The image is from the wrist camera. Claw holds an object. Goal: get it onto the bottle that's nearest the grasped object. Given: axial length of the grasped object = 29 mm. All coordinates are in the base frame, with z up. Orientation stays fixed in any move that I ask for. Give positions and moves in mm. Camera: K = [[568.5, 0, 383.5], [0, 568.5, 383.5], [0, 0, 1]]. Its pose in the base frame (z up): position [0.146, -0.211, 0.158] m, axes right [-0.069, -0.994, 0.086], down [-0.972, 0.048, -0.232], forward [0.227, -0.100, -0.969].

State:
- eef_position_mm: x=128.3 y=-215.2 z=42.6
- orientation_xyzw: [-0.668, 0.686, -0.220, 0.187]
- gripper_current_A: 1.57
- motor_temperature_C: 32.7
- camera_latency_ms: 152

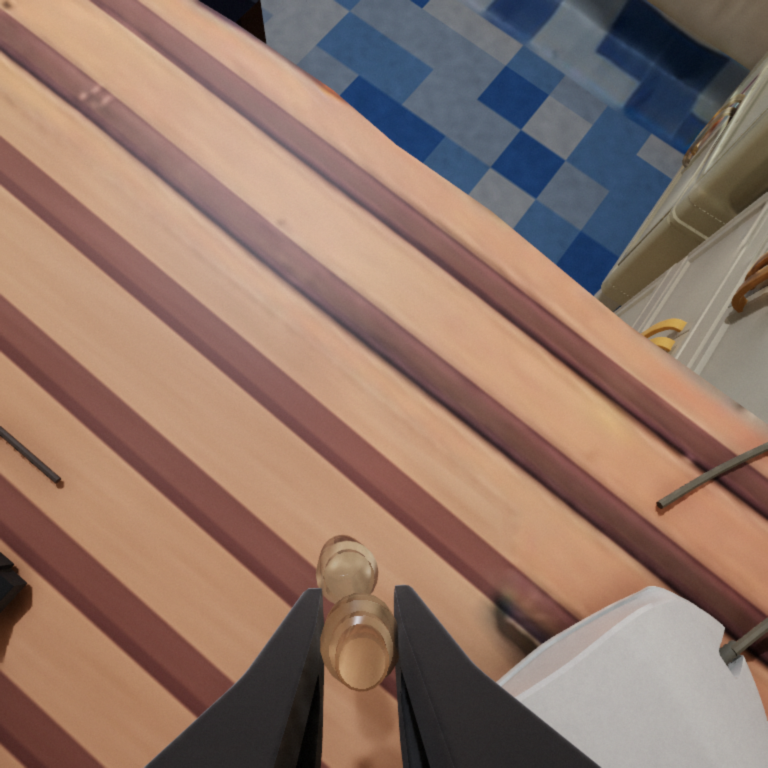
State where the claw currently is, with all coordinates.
x=128.3 y=-215.2 z=42.6
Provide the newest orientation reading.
[-0.668, 0.686, -0.220, 0.187]
